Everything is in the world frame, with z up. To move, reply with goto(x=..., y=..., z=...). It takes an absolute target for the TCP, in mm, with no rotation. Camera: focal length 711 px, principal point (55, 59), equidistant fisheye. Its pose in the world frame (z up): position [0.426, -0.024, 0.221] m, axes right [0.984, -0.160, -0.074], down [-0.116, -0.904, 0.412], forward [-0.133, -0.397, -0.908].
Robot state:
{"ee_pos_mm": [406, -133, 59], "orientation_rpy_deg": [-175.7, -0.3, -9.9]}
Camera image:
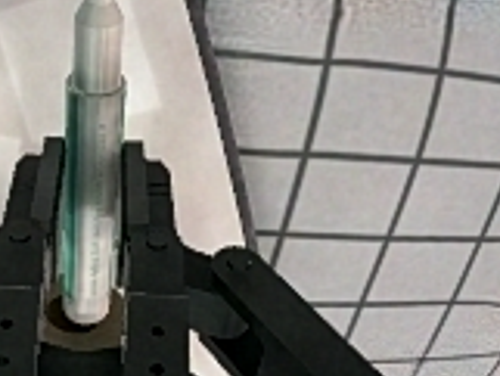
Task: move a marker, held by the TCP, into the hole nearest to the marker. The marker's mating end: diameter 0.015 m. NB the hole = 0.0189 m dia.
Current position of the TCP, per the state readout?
[406, -133, 59]
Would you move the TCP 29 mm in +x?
goto(x=435, y=-133, z=59)
